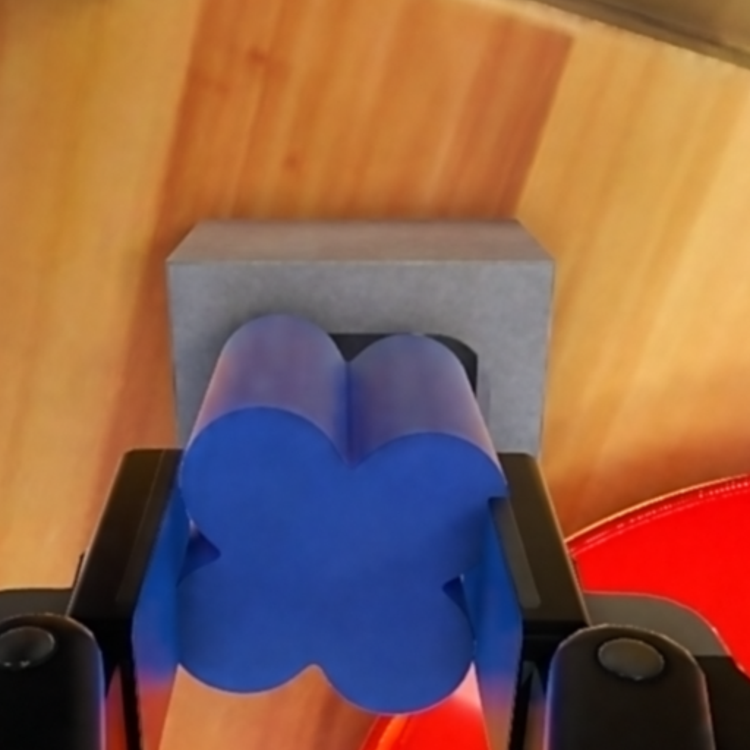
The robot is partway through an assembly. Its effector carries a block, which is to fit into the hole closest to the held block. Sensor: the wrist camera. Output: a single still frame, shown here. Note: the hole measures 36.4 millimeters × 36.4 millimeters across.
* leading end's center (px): (333, 443)
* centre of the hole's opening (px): (365, 451)
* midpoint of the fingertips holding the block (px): (329, 515)
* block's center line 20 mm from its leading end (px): (332, 500)
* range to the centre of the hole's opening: 15.7 cm
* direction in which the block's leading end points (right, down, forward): [0.02, -0.38, 0.92]
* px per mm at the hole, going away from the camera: 6.2
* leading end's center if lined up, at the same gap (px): (365, 463)
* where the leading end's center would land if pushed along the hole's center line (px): (333, 432)
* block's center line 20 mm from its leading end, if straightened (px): (330, 499)
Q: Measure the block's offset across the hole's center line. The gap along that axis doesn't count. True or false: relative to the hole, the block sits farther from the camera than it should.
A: False
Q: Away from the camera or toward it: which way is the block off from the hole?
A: toward
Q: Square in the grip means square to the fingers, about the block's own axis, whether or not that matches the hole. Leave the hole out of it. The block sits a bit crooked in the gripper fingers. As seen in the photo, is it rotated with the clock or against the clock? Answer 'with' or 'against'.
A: with
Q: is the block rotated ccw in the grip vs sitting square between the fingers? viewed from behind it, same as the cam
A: no
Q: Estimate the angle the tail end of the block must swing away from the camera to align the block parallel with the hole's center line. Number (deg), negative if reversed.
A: -1
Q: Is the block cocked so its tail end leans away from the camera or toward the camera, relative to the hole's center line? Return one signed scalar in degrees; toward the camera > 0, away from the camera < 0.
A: -1
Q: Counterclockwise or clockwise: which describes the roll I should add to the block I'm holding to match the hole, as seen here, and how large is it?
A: Counterclockwise, 9°.
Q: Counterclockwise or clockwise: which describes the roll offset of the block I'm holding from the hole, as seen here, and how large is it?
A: Clockwise, 9°.
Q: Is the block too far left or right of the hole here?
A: left
